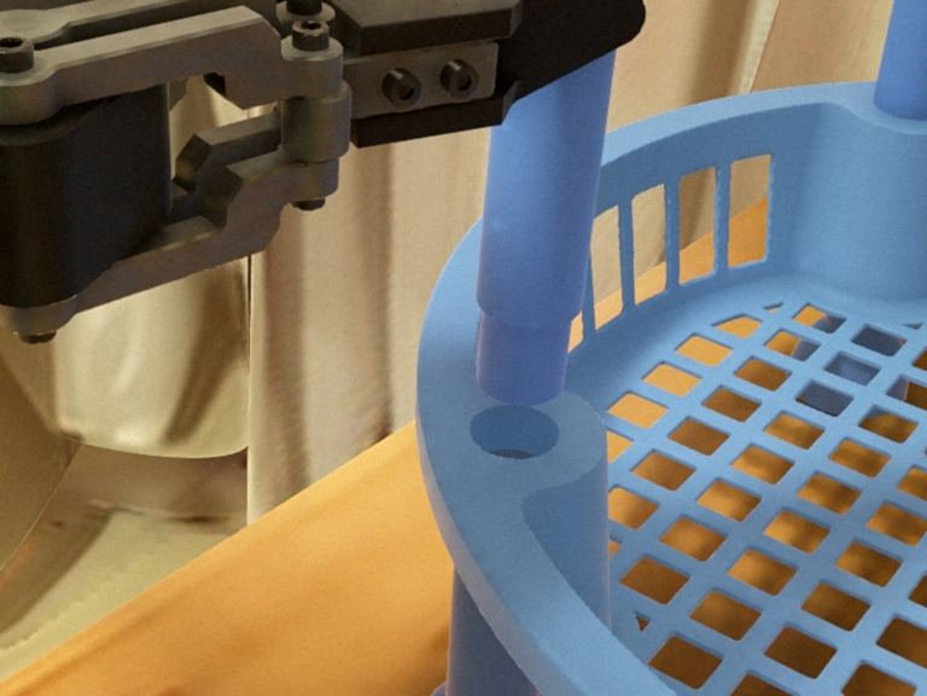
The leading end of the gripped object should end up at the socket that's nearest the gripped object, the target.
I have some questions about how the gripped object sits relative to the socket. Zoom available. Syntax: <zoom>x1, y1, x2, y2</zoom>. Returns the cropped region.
<zoom>330, 70, 860, 600</zoom>
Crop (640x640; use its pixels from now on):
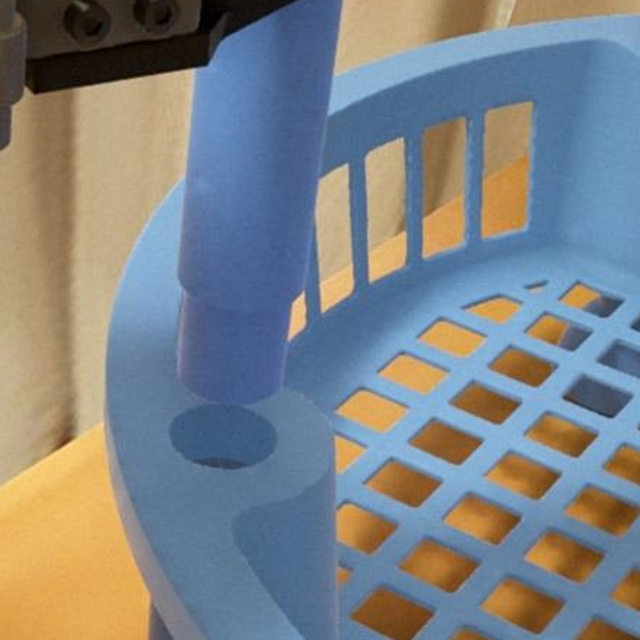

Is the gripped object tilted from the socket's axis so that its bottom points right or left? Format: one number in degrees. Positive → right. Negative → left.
-1

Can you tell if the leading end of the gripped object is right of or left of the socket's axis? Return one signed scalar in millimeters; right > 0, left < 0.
0

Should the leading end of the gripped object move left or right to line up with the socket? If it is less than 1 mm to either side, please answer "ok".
ok

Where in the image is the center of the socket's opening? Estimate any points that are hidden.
(223, 435)

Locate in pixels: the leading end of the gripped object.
(229, 378)

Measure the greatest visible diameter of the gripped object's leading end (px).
106 px

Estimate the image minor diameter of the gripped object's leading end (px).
60 px

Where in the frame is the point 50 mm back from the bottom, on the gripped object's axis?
(259, 113)

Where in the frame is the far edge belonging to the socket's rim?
(225, 403)

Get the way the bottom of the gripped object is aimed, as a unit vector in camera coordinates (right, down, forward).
[-0.07, 0.83, 0.55]

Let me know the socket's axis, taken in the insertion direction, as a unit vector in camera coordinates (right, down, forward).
[-0.05, 0.83, 0.55]

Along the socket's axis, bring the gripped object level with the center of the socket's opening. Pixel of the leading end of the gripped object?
(224, 436)

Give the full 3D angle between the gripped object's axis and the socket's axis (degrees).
1°
